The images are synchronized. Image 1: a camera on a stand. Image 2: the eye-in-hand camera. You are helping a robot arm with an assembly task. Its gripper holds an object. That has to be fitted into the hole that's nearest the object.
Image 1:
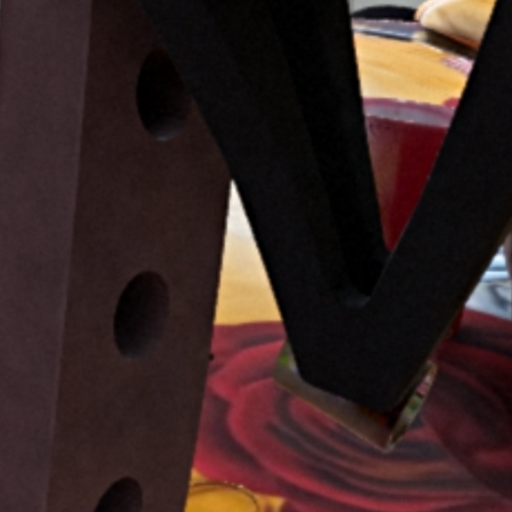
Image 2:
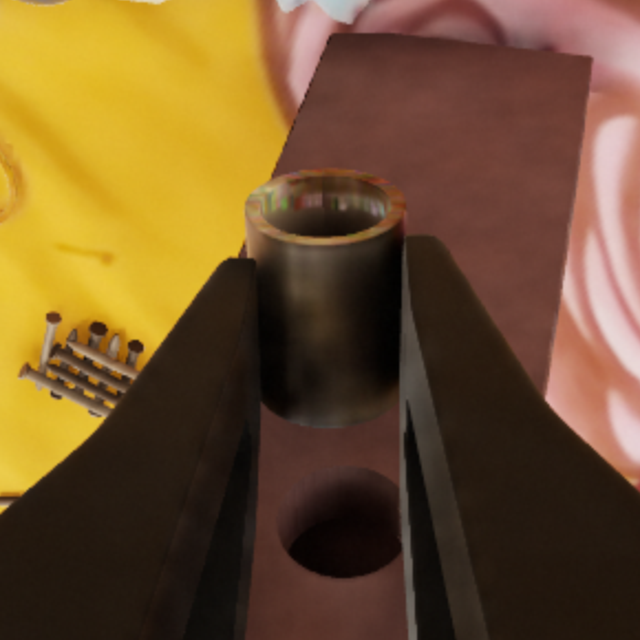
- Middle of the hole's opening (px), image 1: (142, 316)
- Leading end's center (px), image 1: (300, 342)
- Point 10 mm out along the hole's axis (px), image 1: (190, 328)
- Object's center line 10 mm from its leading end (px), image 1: (355, 375)
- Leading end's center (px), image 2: (331, 382)
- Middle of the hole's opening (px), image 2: (344, 520)
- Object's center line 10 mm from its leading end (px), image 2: (328, 297)
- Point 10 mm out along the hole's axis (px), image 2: (342, 473)
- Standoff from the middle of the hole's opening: 30.2 mm
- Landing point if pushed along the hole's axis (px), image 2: (340, 539)
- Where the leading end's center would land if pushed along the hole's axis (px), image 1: (143, 300)

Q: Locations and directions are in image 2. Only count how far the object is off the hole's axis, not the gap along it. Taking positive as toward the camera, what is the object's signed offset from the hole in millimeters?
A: +2.6 mm

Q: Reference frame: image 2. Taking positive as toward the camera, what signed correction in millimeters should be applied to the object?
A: -2.6 mm

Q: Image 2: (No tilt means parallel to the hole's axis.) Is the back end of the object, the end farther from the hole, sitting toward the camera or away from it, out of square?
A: Away from it

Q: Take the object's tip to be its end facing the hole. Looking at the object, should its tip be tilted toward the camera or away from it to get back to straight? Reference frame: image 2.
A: away
